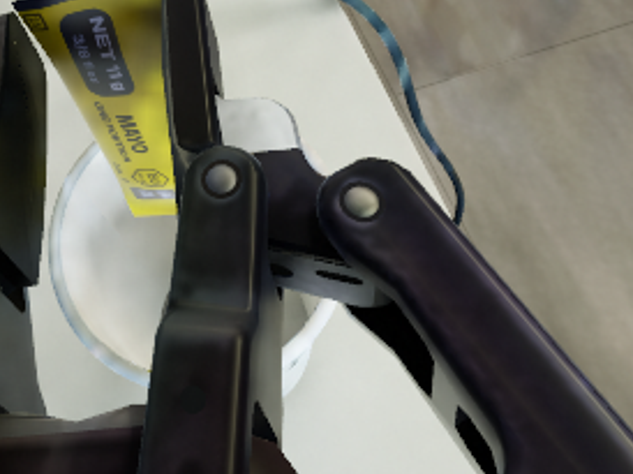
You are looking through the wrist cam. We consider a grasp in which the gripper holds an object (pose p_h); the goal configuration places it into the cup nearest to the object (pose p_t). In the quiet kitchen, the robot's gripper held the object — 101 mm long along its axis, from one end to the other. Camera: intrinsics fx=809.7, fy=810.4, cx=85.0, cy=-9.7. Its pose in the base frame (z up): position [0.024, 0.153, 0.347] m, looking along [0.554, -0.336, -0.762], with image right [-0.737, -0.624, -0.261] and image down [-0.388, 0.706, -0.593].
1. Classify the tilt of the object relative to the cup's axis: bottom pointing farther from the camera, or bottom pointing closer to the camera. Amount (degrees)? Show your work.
If it were straight, the object would be seen about 24° from end-on
It's seen about 27° from end-on
Its top leans 27 - 24 = 3° farther from the camera, so its bottom points closer to the camera
Final answer: closer, 3°
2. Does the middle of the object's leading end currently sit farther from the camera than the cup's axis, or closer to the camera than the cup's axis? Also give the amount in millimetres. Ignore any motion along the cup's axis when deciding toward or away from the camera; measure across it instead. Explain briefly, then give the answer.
Bottom at (186, 213), cup at (190, 229)
Gap along the axis ≈ 21.0 mm
Pushed straight in, it lands at (198, 240)
Its miss has a component of 13.8 px closer to the camera
Scale that way ≈ 3.3 px/mm
Offset = 13.8 / 3.3 = 4.2 mm
Final answer: closer, 4.2 mm
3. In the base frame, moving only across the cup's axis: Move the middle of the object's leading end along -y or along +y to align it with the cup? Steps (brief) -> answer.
Move right ≈ -0.7 mm, along [-0.52, -0.85, 0.00]
Move farther from the camera ≈ 4.2 mm, along [0.85, -0.52, 0.00]
y: -0.7 × -0.85 + 4.2 × -0.52 = -1.6 mm
Final answer: -y
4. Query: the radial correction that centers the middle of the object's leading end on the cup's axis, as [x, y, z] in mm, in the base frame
[3.9, -1.6, 0.0]
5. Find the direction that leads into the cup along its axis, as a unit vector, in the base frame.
[0.00, 0.00, -1.00]
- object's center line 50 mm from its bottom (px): (143, 119)
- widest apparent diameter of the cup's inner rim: 278 px
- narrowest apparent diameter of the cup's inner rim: 269 px
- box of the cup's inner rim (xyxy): [59, 106, 334, 379]
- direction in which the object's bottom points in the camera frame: [0.29, 0.63, 0.72]
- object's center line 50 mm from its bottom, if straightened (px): (149, 128)
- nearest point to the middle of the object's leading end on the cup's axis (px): (178, 201)
